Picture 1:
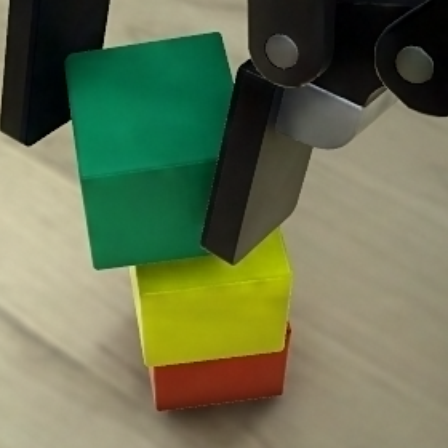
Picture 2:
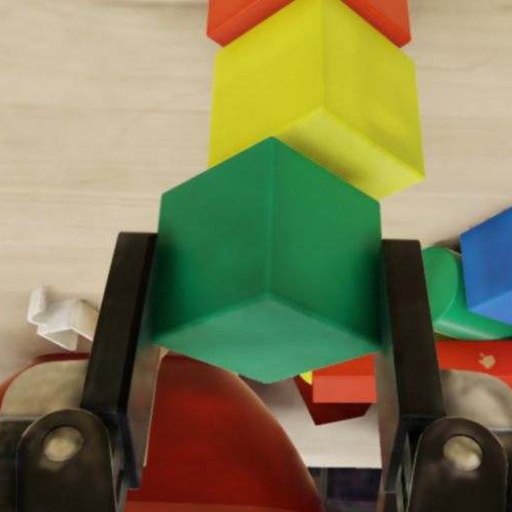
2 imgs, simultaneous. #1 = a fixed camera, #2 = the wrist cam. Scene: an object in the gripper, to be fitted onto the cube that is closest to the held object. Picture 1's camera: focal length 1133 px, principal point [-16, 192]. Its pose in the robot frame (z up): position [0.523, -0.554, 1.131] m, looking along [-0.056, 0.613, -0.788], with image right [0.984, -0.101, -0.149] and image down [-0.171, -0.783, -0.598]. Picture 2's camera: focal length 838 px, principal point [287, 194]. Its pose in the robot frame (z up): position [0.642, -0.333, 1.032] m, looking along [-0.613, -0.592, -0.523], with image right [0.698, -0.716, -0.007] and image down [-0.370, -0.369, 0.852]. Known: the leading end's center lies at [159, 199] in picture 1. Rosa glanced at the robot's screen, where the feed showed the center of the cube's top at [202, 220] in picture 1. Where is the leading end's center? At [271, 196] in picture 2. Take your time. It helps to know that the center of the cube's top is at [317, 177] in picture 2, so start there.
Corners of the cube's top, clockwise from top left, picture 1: [118, 170], [261, 150], [294, 276], [139, 295]
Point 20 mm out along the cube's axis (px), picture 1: [202, 156]
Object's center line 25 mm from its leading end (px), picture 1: [153, 116]
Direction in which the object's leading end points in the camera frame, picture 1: [0.16, 0.59, 0.79]
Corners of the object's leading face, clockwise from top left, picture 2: [159, 192], [272, 132], [381, 200], [270, 248]
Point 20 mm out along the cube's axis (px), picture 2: [318, 274]
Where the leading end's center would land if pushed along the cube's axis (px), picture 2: [271, 183]
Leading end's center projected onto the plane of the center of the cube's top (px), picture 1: [159, 208]

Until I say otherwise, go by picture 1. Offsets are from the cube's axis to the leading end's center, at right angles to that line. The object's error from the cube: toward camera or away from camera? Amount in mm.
Away from camera, 3.0 mm.

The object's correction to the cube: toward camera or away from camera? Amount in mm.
Toward camera, 3.0 mm.

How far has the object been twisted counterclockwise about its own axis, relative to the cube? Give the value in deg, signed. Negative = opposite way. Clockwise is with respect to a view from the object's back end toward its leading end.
0

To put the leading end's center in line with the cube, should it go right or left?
Right

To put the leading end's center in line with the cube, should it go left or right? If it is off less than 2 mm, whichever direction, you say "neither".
Right

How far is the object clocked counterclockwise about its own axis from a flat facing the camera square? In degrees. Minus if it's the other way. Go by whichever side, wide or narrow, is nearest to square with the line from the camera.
+5

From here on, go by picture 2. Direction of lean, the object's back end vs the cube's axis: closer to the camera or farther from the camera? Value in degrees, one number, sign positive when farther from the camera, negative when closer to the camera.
0

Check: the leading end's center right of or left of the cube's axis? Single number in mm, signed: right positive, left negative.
-8.5

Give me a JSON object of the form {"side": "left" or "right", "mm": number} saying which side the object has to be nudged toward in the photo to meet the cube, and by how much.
{"side": "right", "mm": 8.5}
